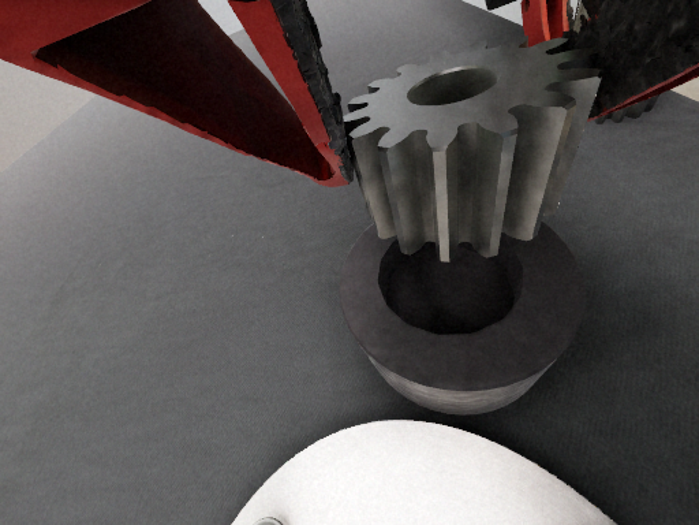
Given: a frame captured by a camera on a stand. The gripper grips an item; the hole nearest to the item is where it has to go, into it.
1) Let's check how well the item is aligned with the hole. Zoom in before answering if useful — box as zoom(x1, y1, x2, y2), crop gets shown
zoom(180, 0, 610, 430)
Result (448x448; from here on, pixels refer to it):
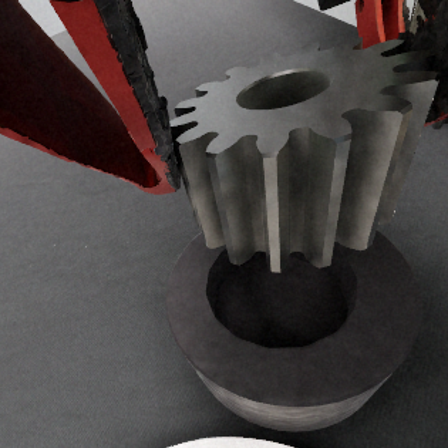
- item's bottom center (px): [284, 204]
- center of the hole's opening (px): [275, 280]
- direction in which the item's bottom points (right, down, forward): [0.29, 0.63, 0.72]
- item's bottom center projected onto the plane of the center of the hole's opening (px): [283, 271]
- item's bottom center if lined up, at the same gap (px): [273, 215]
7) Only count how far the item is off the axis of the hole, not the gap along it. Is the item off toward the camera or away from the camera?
away from the camera
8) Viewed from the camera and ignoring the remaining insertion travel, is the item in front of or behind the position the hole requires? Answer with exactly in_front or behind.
behind
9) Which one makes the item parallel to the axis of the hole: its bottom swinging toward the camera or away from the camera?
away
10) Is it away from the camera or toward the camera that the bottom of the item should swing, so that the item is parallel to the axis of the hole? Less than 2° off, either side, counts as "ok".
away
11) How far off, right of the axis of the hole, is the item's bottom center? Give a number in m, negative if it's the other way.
0.0024
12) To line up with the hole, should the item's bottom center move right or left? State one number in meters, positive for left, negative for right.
0.0024
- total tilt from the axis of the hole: 3°
